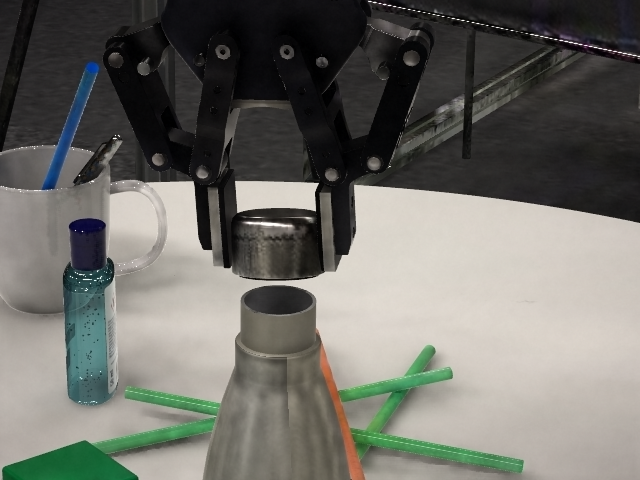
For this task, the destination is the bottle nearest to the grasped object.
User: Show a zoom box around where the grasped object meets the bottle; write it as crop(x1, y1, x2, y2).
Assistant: crop(190, 190, 340, 340)
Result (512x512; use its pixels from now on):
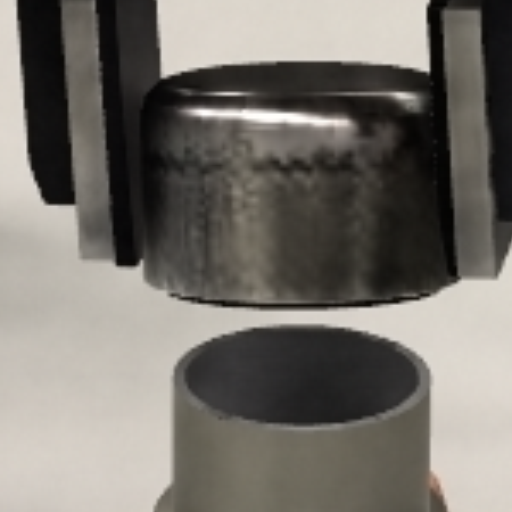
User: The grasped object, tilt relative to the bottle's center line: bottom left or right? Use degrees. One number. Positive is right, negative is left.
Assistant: 0.7
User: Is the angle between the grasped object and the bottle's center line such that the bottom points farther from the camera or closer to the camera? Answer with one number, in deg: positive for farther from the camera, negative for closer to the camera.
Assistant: -14.8
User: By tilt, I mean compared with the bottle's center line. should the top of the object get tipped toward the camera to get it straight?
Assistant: yes
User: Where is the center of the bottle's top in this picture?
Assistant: (301, 376)
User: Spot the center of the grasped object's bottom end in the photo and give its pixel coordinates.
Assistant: (302, 289)
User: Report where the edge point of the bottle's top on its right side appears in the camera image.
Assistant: (433, 376)
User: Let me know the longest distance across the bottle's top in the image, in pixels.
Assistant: 256
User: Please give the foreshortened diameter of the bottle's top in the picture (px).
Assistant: 104
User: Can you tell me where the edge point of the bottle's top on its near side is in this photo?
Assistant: (301, 430)
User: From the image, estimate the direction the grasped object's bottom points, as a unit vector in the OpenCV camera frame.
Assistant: [0.01, 0.99, 0.13]
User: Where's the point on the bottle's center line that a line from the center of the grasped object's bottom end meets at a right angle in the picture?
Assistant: (302, 289)
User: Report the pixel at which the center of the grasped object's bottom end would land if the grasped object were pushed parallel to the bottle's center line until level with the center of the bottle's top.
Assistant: (302, 376)
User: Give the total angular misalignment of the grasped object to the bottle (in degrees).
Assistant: 14.8
